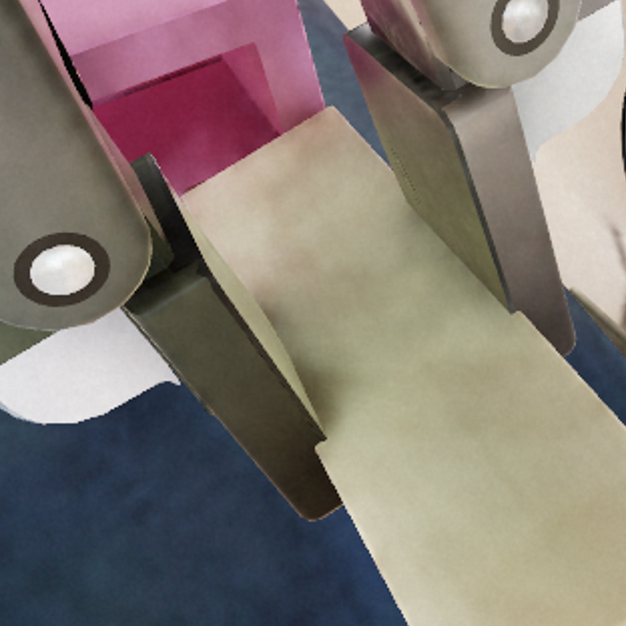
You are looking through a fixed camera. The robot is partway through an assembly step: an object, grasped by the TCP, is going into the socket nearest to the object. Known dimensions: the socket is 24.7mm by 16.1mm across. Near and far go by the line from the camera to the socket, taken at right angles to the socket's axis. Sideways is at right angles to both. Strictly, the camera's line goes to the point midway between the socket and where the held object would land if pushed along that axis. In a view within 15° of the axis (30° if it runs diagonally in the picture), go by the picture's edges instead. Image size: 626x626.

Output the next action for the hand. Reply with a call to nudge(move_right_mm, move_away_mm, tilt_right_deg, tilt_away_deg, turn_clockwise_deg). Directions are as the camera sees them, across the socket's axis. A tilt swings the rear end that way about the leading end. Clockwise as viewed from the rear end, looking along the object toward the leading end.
nudge(-6.9, -14.8, -1, -3, 10)
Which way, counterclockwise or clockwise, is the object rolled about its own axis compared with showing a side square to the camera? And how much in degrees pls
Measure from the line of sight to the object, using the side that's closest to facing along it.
Clockwise, 3°
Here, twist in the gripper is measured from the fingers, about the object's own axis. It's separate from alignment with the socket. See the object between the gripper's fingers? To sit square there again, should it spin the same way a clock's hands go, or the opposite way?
It should spin the same way as a clock's hands, by 2°.
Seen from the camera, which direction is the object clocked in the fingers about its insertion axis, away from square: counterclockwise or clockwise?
counterclockwise
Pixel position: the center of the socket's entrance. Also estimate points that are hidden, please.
(184,130)
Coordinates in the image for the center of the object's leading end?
(279,188)
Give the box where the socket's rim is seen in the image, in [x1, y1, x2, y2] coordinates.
[62, 41, 288, 216]
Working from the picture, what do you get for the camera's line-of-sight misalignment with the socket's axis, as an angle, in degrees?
28°
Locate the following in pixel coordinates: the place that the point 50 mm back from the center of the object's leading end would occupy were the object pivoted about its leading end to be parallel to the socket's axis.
(444,432)
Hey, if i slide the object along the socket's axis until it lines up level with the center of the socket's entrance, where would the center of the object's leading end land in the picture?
(278,185)
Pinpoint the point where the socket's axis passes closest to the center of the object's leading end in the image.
(185,133)
